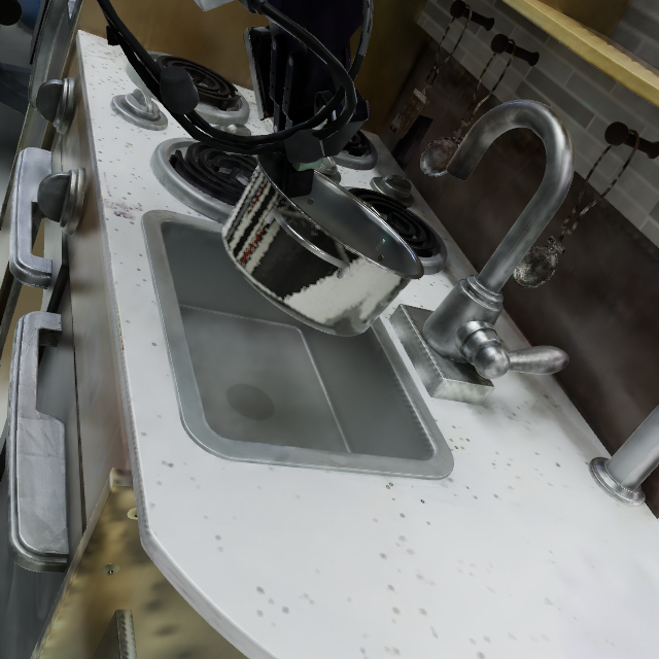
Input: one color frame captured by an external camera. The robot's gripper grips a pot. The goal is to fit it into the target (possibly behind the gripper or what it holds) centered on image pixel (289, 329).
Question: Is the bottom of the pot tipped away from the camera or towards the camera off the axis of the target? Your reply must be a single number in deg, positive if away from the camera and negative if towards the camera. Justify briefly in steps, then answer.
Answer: If it were straight, the pot would be seen about 62° from end-on
It's seen about 71° from end-on
Its top leans 71 - 62 = 9° away from the camera, so its bottom points towards the camera
Answer: -9

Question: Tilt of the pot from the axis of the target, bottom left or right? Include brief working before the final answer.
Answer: Bottom at (290, 284)
50 mm back along its center line: (333, 226)
If it were straight, that would be at (322, 223)
The difference has a component of 11.0 px right
At about 1.55 px/mm, that's 11.0 / 1.55 = 7.1 mm
Its top leans asin(7.1 / 50) = 8° that way, so its bottom points left
Answer: Left
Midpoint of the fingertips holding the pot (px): (292, 191)
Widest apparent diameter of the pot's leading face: 154 px
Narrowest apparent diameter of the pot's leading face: 51 px
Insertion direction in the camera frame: [-0.43, 0.76, 0.49]
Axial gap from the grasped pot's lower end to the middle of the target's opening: 31.2 mm
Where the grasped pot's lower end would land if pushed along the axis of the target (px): (272, 320)
